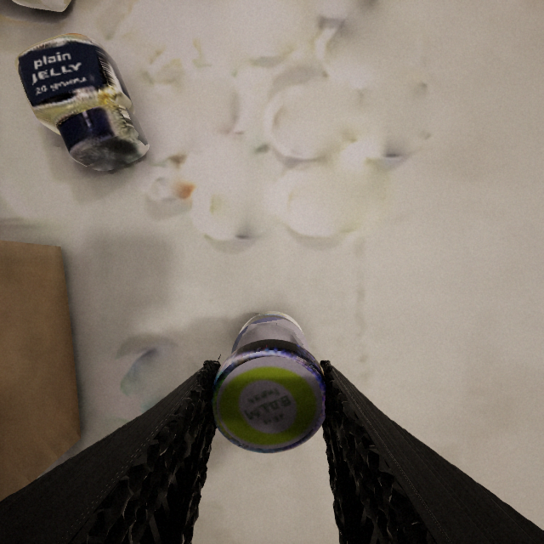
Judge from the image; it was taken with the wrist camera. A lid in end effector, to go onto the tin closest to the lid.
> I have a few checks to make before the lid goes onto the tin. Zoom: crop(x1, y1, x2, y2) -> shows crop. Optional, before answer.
crop(210, 280, 430, 500)
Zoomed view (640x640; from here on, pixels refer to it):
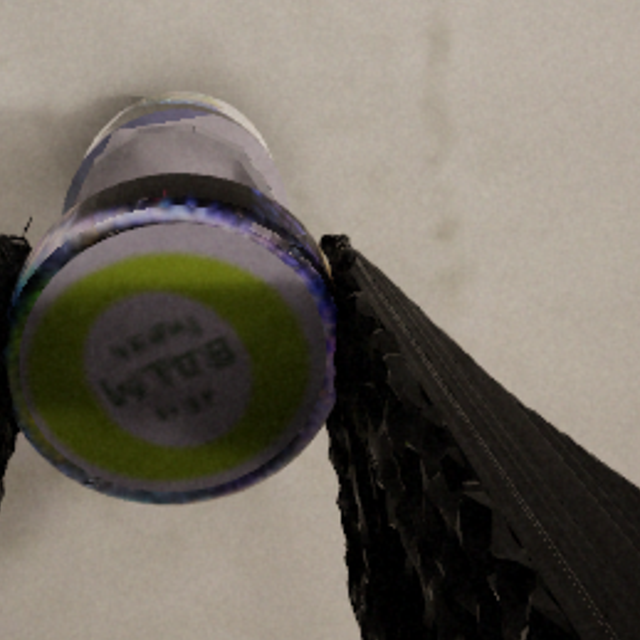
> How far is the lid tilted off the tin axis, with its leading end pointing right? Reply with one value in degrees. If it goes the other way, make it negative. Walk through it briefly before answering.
Leading end at [172, 324]
10 mm back along its center line: [170, 387]
If it were straight, that would be at [171, 371]
The difference has a component of 1.0 px left
At about 9.05 px/mm, that's 1.0 / 9.05 = 0.1 mm
Its tail end leans asin(0.1 / 10) = 1° that way, so its leading end points right
Answer: 1
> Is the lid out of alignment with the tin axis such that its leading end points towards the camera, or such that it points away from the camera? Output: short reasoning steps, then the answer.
If it were straight, the lid would be seen about 27° from end-on
It's seen about 38° from end-on
Its tail end leans 38 - 27 = 11° away from the camera, so its leading end points towards the camera
Answer: Towards
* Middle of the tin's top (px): [174, 237]
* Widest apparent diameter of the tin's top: 215 px
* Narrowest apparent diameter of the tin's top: 210 px
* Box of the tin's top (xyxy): [68, 130, 280, 342]
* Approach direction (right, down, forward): [0.00, -0.02, 1.00]
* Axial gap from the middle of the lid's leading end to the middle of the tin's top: 27.4 mm
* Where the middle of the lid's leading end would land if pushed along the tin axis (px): [174, 238]
